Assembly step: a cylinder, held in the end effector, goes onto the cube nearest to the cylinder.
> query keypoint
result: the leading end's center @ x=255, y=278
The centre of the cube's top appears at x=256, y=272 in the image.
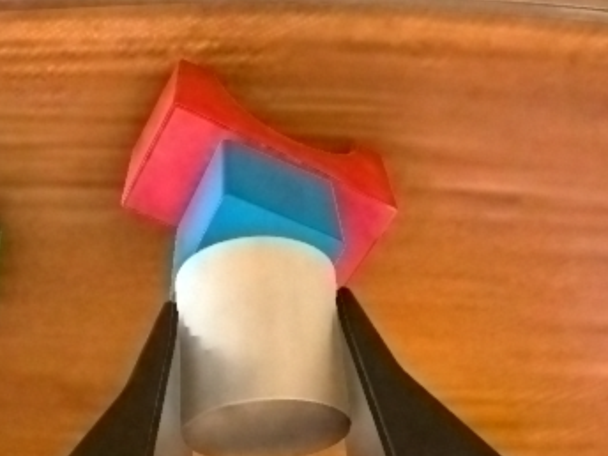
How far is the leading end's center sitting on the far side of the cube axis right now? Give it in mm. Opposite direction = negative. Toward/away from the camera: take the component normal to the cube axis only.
-16.3
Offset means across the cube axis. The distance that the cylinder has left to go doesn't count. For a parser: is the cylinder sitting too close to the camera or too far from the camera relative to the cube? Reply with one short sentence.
It is too close to the camera.
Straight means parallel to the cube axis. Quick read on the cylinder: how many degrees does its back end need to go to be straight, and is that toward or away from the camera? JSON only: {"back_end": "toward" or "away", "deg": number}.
{"back_end": "toward", "deg": 26}
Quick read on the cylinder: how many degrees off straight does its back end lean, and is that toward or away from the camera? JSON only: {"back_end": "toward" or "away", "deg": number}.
{"back_end": "away", "deg": 26}
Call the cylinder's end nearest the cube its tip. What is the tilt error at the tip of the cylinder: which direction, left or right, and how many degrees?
Left, 2°
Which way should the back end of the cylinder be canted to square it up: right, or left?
It should be canted left.
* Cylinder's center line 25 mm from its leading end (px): x=264, y=407
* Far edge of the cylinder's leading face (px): x=256, y=316
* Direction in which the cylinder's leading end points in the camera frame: [-0.07, -0.90, 0.43]
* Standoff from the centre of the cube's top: 27.5 mm
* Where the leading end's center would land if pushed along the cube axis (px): x=252, y=205
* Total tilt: 26°
